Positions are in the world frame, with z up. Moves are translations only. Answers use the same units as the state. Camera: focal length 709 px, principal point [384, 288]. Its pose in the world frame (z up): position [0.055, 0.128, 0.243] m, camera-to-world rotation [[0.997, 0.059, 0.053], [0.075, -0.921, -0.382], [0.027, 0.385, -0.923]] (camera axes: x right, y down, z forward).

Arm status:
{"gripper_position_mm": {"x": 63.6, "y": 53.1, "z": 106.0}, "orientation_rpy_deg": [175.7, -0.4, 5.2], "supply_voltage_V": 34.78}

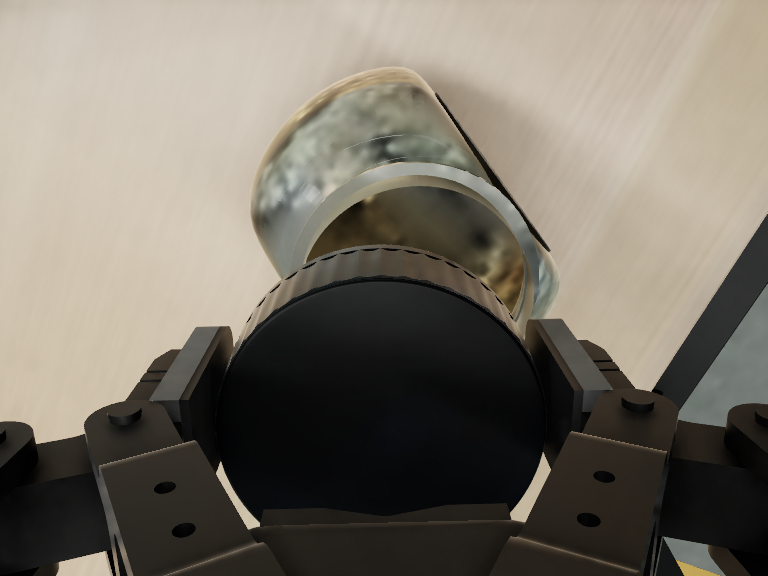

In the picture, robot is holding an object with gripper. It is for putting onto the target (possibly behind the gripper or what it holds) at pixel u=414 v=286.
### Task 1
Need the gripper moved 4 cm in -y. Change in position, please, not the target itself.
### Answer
{"x": 0.0, "y": -40.0, "z": 0.0}
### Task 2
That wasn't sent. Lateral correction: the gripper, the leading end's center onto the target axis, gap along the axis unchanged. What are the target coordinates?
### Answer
{"x": 71.9, "y": 64.9, "z": 106.0}
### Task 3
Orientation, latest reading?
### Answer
[175.7, -0.4, 5.2]
